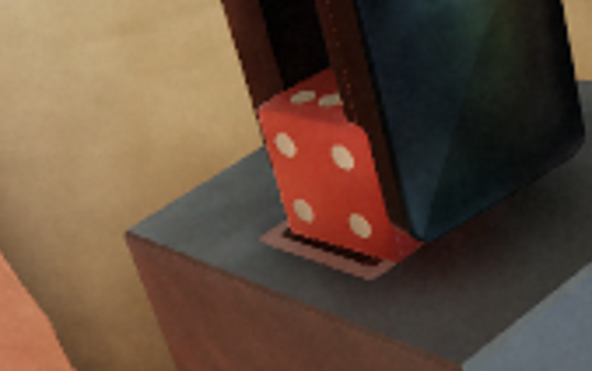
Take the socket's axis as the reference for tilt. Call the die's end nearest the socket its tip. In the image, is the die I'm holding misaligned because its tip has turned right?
No
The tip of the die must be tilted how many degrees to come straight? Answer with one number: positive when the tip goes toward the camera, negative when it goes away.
+3.2°
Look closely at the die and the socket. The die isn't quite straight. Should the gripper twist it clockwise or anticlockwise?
clockwise
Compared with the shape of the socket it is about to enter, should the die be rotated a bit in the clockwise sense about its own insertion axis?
Yes
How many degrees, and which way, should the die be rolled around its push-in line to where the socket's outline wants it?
7.1° clockwise.
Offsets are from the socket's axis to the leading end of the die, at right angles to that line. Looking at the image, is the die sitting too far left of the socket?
No
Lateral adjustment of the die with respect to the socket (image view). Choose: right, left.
Left
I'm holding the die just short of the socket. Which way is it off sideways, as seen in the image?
Right.
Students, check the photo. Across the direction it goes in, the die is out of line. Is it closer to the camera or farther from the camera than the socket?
Closer
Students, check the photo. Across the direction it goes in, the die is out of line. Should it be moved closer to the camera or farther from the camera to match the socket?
Farther
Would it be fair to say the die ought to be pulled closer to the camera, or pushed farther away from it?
pushed
